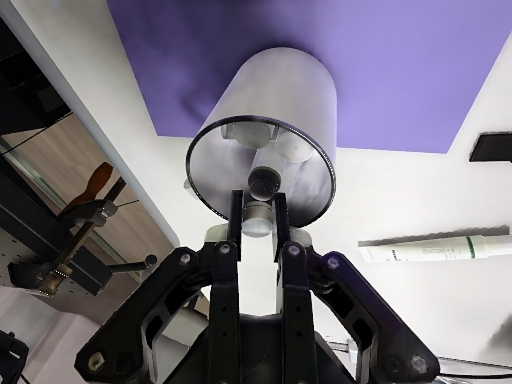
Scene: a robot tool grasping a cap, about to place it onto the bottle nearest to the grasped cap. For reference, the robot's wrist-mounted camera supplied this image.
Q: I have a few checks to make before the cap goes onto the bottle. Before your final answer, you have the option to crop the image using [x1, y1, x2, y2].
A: [200, 150, 300, 250]
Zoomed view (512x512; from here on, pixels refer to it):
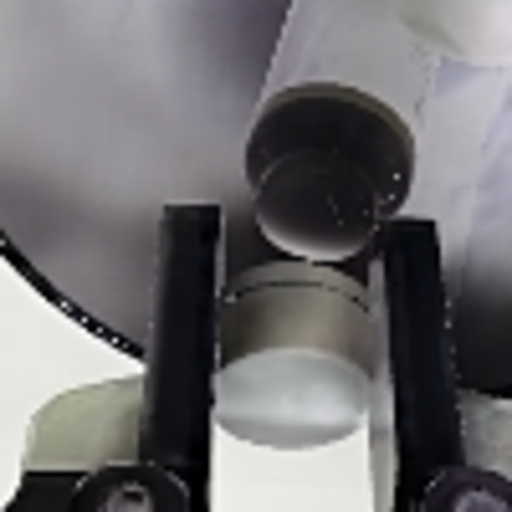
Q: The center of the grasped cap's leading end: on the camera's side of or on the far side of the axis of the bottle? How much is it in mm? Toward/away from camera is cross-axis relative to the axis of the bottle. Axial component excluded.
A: Far side, 1.5 mm
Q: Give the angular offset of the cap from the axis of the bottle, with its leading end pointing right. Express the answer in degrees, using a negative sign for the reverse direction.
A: -12
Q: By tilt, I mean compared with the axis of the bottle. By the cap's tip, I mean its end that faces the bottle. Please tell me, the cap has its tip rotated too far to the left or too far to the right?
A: Too far to the left.
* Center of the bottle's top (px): [313, 218]
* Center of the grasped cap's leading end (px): [291, 316]
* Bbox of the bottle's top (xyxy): [254, 174, 372, 260]
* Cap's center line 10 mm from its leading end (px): [291, 379]
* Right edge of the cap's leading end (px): [374, 324]
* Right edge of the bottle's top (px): [371, 234]
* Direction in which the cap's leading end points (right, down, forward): [0.00, -0.73, 0.69]
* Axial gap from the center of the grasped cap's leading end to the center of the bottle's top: 16.1 mm
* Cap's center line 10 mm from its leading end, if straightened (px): [274, 377]
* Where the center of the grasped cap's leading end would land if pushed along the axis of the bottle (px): [315, 227]
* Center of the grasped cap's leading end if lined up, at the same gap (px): [288, 307]
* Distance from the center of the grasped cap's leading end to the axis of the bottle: 1.6 mm
